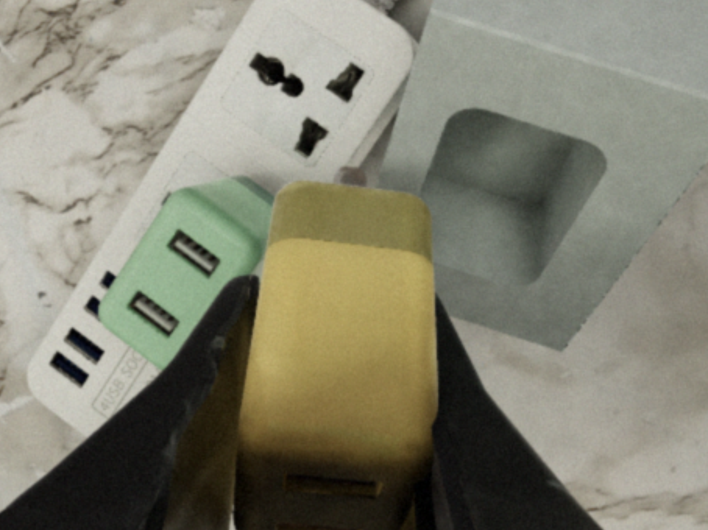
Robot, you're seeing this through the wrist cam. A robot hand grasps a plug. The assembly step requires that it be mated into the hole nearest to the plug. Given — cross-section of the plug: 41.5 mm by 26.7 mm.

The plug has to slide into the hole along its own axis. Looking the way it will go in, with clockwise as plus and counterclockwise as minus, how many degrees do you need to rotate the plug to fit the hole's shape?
+2.8°
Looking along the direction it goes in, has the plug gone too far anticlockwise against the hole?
Yes
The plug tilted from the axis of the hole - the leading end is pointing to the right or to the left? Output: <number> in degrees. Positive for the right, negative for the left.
-11.8
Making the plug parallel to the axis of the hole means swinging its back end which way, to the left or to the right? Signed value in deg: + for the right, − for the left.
-11.8
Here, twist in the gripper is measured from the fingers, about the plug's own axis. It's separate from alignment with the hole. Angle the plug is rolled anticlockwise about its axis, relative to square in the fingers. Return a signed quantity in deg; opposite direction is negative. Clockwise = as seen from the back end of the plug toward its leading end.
-5.9
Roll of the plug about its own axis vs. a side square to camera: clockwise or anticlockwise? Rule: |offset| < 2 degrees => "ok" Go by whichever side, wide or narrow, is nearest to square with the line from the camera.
clockwise
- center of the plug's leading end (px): (346, 190)
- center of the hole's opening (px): (495, 206)
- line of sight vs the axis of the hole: 46.0 degrees
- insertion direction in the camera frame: [0.24, -0.68, 0.69]
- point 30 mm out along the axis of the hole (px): (475, 330)
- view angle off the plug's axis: 47.4 degrees
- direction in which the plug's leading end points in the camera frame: [0.04, -0.72, 0.69]
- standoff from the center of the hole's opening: 4.9 mm
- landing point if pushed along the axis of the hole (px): (352, 173)
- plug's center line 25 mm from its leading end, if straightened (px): (310, 289)
